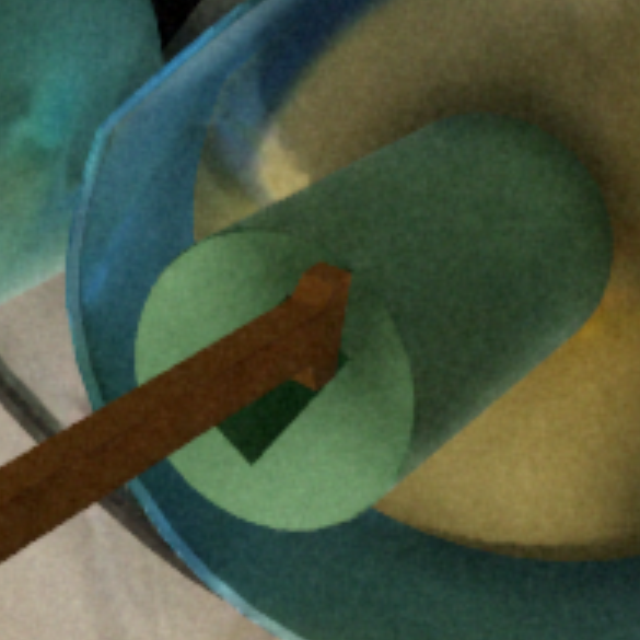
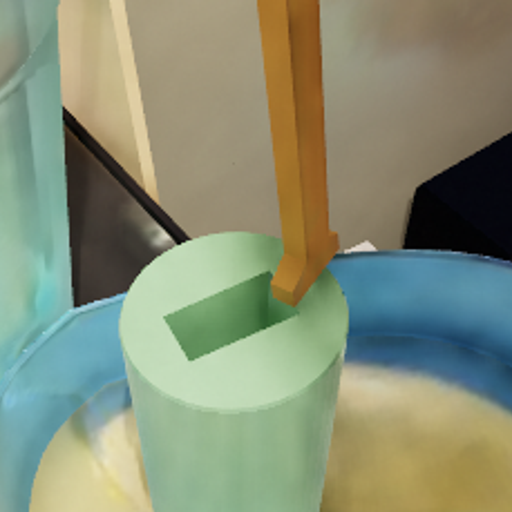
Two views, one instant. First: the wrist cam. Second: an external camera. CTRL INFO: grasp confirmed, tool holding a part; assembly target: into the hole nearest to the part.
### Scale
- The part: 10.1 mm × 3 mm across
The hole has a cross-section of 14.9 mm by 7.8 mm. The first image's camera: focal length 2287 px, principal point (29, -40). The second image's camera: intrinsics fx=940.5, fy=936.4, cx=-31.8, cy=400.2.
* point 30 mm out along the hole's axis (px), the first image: (107, 488)

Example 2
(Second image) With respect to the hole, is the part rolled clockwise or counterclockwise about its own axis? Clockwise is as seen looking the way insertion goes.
counterclockwise

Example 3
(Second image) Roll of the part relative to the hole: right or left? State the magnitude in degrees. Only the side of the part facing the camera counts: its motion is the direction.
29 degrees right

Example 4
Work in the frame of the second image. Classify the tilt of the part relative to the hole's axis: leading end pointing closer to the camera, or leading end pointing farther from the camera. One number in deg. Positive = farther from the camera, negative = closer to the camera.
1

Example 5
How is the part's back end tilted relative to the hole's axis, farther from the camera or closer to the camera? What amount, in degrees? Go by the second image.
1 degree closer
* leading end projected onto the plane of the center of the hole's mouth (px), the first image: (340, 312)
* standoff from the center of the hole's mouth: 3 mm

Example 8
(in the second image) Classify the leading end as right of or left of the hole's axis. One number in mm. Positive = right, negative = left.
9
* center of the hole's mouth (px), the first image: (269, 380)

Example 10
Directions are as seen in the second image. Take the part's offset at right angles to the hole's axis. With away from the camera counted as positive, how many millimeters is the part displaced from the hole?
4 mm

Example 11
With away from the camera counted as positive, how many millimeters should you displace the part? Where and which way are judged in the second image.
-4 mm
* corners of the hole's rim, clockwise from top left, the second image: (161, 317), (269, 270), (301, 313), (189, 362)
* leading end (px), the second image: (306, 273)
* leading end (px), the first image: (328, 319)
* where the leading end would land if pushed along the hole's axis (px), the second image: (305, 286)
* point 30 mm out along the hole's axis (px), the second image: (226, 136)
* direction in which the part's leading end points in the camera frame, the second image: [0.34, 0.50, 0.80]
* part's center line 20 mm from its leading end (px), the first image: (208, 393)
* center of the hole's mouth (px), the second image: (230, 315)
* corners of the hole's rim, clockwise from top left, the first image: (287, 293), (351, 358), (251, 466), (191, 402)
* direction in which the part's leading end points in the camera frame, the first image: [0.58, -0.17, 0.80]
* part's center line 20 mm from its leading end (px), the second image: (296, 158)

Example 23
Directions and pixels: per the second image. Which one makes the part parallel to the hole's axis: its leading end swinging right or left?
left

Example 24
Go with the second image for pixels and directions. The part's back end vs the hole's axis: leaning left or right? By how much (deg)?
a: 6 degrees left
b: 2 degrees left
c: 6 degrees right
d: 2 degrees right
a
